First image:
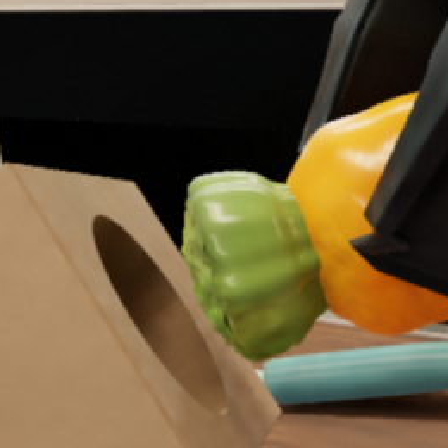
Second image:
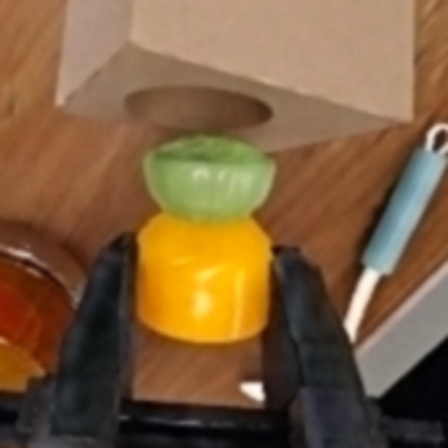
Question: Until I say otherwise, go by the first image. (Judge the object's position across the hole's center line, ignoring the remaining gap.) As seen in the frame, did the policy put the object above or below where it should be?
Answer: Above
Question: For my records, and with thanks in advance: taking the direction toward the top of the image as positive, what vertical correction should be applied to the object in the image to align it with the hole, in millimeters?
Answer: -2.3 mm
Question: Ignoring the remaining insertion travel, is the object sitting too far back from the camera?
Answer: Yes.
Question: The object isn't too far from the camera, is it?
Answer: Yes, it is.
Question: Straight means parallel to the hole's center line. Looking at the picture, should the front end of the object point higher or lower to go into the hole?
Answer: lower
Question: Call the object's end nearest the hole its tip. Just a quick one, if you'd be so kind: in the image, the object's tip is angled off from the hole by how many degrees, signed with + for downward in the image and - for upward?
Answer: -18°
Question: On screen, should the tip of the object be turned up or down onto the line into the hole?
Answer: down
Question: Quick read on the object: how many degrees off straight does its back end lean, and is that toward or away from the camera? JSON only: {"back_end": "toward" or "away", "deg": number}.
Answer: {"back_end": "away", "deg": 9}
